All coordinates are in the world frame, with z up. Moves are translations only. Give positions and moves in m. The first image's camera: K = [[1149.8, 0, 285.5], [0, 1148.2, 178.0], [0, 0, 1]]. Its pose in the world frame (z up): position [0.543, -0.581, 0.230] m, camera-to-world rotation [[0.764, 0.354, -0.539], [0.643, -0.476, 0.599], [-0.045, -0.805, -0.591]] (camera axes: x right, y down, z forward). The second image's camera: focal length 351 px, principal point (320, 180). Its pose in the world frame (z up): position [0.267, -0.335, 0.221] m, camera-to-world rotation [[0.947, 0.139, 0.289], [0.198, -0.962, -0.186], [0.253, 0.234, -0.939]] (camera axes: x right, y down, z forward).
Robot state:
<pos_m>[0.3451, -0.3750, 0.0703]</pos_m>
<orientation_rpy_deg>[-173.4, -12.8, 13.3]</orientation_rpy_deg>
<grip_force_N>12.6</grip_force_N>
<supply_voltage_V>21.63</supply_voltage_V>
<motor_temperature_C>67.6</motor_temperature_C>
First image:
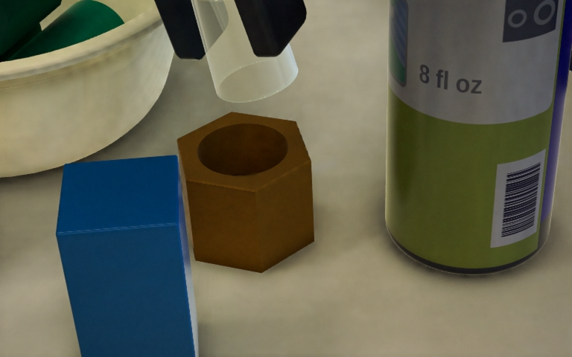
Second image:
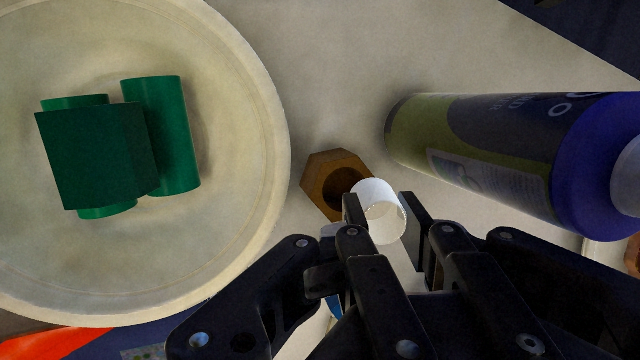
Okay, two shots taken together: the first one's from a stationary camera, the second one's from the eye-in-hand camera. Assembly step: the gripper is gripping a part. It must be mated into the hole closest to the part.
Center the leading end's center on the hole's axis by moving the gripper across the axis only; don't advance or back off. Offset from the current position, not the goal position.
[-0.0059, -0.0022, 0.0000]
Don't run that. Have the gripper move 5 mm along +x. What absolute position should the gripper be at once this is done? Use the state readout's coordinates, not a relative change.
[0.3501, -0.3750, 0.0703]
